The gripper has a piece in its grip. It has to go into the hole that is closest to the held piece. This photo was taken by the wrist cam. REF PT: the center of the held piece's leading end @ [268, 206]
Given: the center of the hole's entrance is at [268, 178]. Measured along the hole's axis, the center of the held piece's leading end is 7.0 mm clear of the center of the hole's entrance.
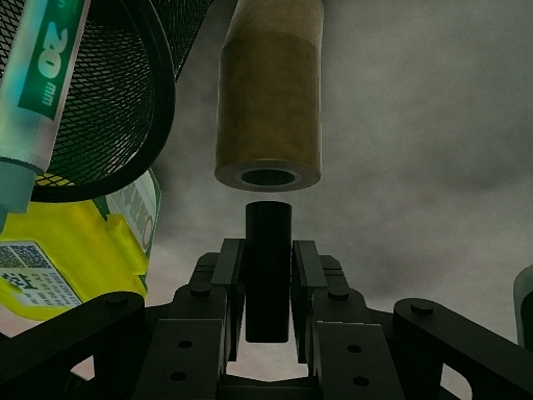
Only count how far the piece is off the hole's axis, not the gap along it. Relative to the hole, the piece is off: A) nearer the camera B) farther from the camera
B

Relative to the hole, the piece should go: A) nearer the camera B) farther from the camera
A

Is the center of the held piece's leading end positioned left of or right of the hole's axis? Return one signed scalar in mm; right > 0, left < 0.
0.4

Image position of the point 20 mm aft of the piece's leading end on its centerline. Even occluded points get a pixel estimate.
[268, 266]

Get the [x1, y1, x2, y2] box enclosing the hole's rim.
[241, 169, 295, 185]

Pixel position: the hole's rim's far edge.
[268, 185]

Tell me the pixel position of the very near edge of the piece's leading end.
[269, 200]

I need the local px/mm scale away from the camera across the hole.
0.9

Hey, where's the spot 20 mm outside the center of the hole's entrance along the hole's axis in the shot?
[267, 240]

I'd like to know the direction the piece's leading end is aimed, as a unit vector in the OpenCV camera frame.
[0.02, -0.97, 0.26]

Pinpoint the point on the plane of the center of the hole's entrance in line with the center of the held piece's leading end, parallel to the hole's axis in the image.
[269, 186]

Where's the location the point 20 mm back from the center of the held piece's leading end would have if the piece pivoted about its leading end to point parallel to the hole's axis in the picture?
[268, 266]
